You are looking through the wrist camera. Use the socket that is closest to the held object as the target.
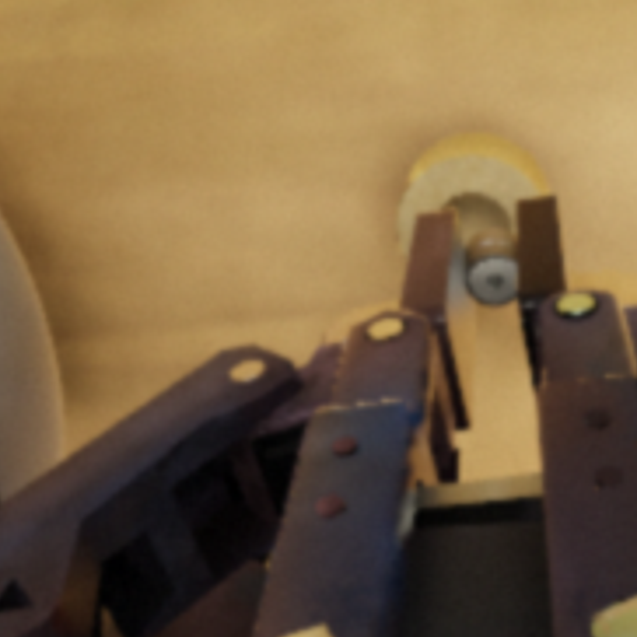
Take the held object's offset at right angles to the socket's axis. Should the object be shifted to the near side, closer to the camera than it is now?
No
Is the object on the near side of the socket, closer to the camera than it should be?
Yes
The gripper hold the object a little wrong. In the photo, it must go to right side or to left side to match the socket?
Left side
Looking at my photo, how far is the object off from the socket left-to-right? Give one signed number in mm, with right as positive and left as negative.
+5 mm
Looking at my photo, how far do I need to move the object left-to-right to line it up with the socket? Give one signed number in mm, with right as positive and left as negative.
-5 mm
